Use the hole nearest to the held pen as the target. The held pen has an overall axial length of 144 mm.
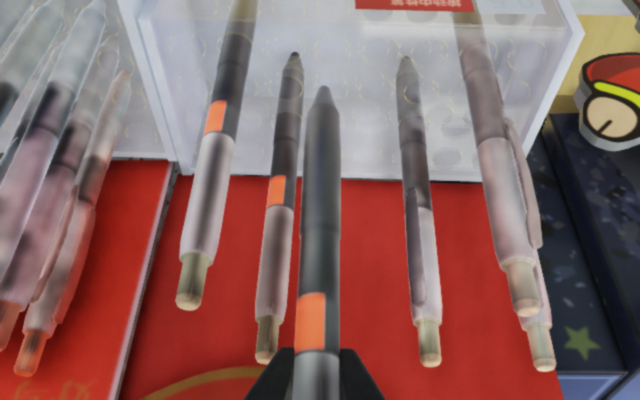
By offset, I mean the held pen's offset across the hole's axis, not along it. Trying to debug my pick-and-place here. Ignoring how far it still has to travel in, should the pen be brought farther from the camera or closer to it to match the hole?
Farther
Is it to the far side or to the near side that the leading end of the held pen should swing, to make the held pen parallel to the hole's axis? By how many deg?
1.3° to the far side
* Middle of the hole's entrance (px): [332, 51]
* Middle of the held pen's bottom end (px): [324, 88]
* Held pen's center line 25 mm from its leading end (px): [322, 143]
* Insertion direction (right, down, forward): [0.02, -0.77, 0.64]
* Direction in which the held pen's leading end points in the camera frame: [0.02, -0.78, 0.62]
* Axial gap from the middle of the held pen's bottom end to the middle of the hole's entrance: 24 mm
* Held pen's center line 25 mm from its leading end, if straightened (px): [322, 142]
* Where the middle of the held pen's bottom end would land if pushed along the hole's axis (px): [325, 45]
